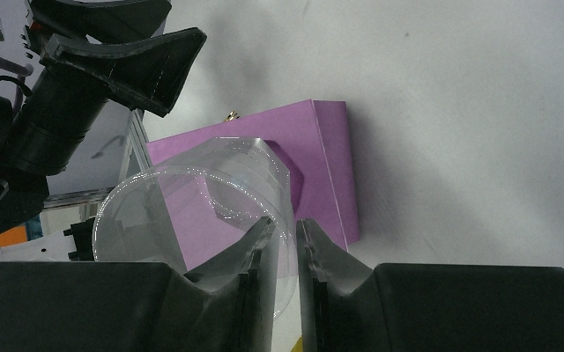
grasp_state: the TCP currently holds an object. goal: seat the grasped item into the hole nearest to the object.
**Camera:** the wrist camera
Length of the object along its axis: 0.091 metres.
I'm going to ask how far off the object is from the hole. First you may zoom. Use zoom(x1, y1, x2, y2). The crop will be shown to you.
zoom(110, 100, 350, 340)
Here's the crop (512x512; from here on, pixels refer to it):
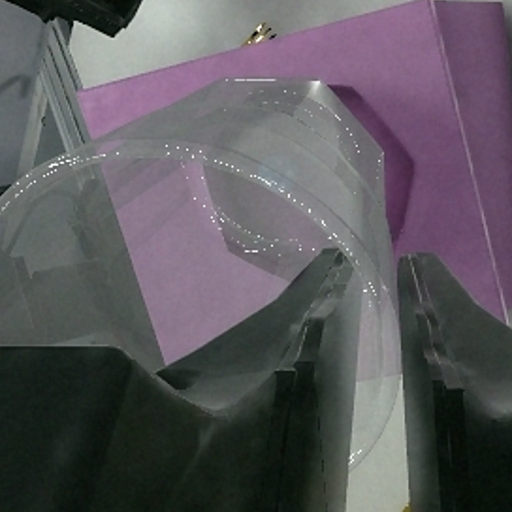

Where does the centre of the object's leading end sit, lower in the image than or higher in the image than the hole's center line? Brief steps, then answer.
Leading end at (278, 172), hole at (307, 186)
Gap along the axis ≈ 7.8 mm
Pushed straight in, it lands at (284, 166)
Its miss has a component of 19.3 px up in the image
Scale that way ≈ 3.06 px/mm
Offset = 19.3 / 3.06 = 6.3 mm
=> higher

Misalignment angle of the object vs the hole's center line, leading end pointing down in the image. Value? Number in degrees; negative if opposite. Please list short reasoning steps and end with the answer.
Leading end at (278, 172)
50 mm back along its center line: (234, 249)
If it were straight, that would be at (227, 216)
The difference has a component of 34.1 px down in the image
At about 4.0 px/mm, that's 34.1 / 4.0 = 8.5 mm
Its tail end leans asin(8.5 / 50) = 10° that way, so its leading end points up in the image
=> -10

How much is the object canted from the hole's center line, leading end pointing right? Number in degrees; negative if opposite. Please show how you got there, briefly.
Leading end at (278, 172)
50 mm back along its center line: (234, 249)
If it were straight, that would be at (227, 216)
The difference has a component of 5.3 px right
At about 4.04 px/mm, that's 5.3 / 4.04 = 1.3 mm
Its tail end leans asin(1.3 / 50) = 1° that way, so its leading end points left
=> -1
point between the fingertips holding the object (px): (379, 243)
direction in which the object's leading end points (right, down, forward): [0.10, -0.36, 0.93]
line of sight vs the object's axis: 26°
